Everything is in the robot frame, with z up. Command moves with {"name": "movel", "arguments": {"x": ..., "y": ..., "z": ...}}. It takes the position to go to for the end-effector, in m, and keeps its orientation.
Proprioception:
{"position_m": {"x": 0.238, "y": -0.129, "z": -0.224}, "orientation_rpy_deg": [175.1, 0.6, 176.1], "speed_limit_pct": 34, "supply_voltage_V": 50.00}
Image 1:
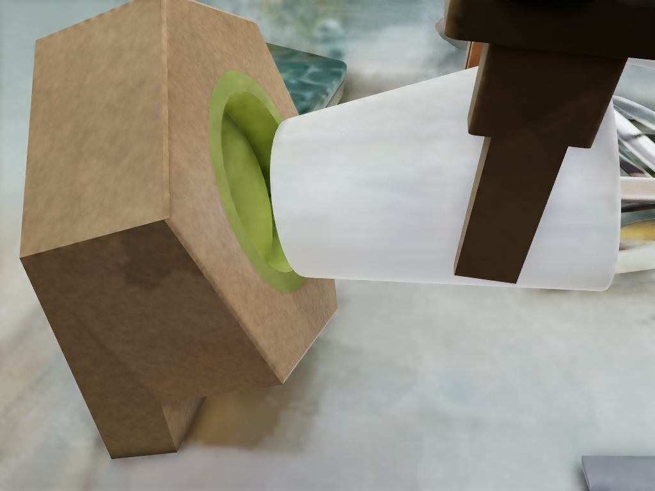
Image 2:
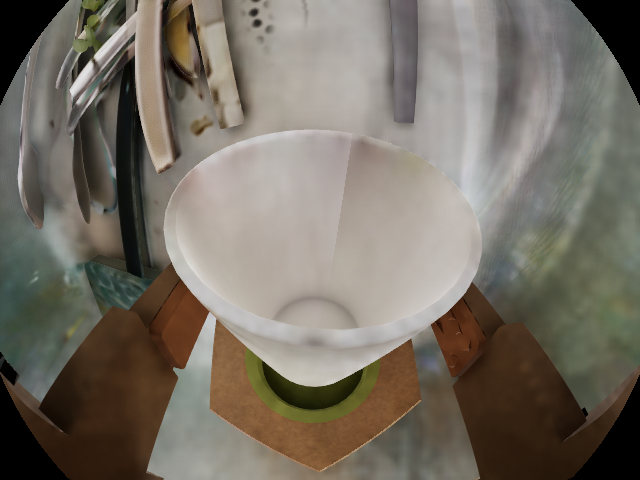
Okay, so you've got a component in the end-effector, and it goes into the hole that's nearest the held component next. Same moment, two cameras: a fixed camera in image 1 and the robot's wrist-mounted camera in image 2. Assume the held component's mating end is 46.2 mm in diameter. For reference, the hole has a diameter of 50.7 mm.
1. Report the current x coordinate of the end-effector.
0.238
